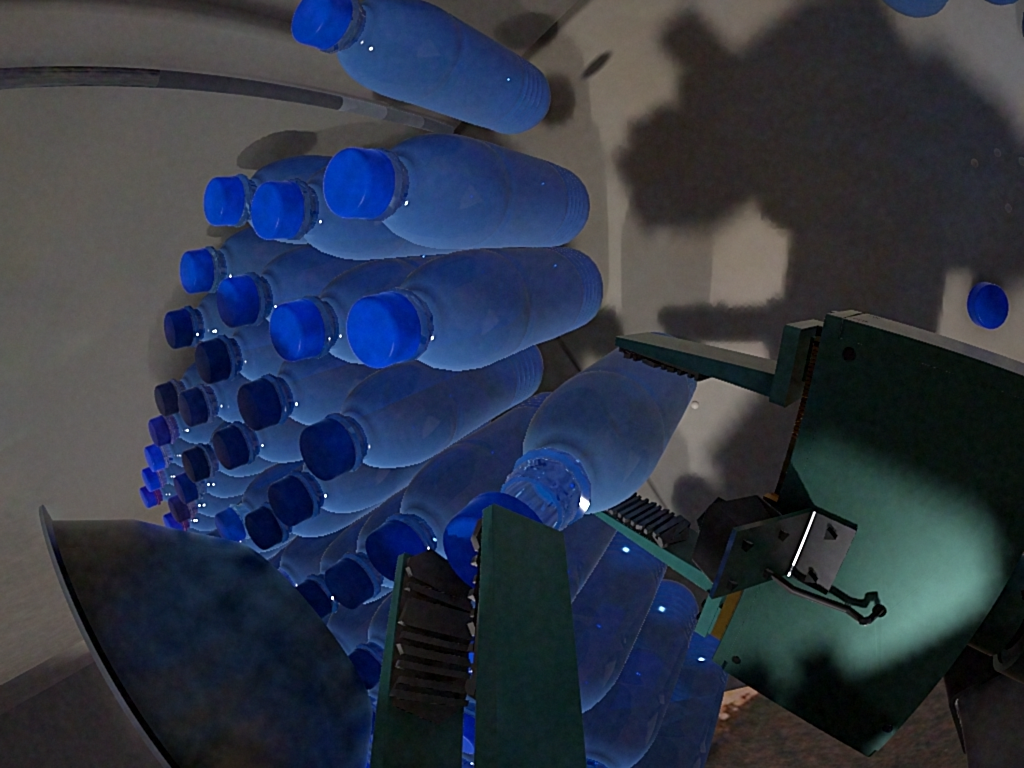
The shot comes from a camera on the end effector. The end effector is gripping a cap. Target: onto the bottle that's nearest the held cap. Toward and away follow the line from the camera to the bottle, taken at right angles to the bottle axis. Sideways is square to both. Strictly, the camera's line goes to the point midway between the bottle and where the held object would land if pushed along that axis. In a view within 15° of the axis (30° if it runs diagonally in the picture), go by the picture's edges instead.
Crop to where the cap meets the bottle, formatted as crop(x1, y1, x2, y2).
crop(440, 440, 610, 610)
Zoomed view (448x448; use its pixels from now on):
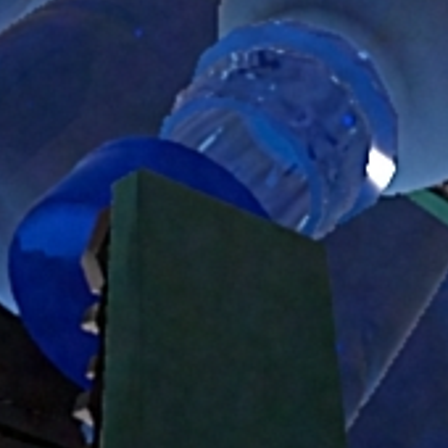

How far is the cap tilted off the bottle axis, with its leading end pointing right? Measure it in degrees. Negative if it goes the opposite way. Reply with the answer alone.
0.0

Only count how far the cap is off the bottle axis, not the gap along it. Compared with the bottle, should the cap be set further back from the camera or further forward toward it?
Further back

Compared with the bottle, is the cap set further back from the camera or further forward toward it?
Further forward
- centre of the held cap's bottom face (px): (173,249)
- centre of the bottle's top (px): (235,181)
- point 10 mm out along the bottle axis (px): (197,219)
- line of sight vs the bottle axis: 40.7°
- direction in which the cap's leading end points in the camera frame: [0.49, -0.27, 0.83]
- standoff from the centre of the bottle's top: 2.02 cm
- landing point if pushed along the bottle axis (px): (253,169)
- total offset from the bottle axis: 0.36 cm
